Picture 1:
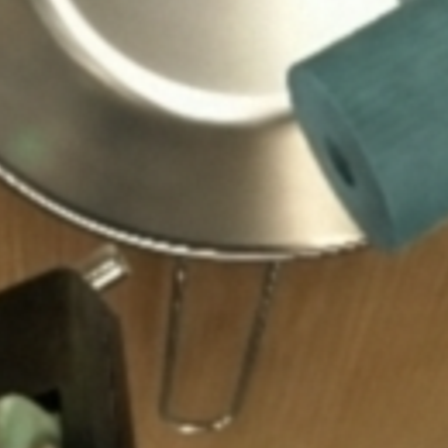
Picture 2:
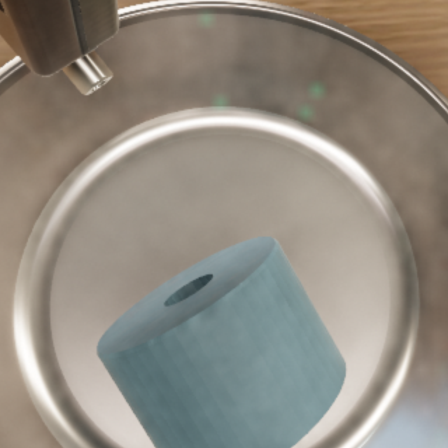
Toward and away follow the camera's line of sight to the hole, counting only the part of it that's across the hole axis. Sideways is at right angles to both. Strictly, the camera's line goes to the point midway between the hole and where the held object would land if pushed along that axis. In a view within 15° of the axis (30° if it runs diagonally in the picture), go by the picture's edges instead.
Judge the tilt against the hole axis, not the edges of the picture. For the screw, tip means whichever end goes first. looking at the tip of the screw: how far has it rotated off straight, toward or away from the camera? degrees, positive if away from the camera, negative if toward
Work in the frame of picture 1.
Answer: -8°
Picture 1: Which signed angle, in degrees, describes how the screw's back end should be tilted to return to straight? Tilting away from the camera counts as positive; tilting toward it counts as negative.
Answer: -8°
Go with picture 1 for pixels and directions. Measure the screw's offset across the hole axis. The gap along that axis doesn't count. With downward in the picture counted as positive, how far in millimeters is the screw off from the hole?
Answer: -2.7 mm
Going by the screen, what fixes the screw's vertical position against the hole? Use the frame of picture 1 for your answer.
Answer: Bring it lower
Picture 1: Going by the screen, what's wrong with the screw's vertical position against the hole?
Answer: It's high
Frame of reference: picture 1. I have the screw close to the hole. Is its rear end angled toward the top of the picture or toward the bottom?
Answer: Bottom
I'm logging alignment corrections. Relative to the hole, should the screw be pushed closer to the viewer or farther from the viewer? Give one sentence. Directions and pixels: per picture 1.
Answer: It should be pushed farther from the viewer.
